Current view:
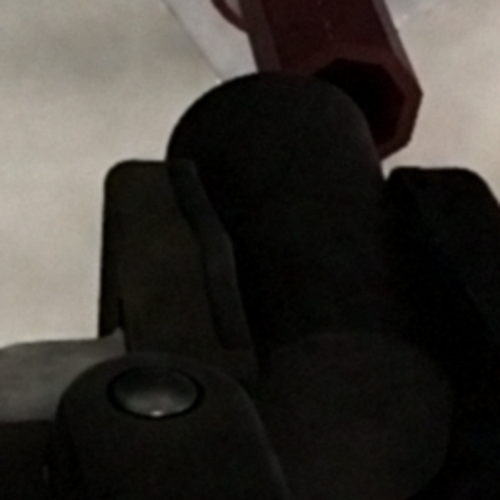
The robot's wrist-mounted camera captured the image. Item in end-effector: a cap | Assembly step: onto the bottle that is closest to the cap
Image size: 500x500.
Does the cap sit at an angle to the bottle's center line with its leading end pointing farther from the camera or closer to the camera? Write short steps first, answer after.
If it were straight, the cap would be seen about 29° from end-on
It's seen about 33° from end-on
Its tail end leans 33 - 29 = 4° farther from the camera, so its leading end points closer to the camera
=> closer

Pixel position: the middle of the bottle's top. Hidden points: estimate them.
[347, 108]

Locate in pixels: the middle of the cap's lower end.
[267, 157]

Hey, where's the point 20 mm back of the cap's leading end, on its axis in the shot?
[304, 302]

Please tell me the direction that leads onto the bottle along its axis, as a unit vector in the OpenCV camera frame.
[0.03, -0.44, 0.90]

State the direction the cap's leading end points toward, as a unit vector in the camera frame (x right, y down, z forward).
[0.02, -0.50, 0.87]

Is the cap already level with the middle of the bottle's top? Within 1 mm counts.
no

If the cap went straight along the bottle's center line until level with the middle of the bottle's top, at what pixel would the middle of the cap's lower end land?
[257, 117]

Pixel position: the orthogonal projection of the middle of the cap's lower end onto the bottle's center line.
[361, 148]
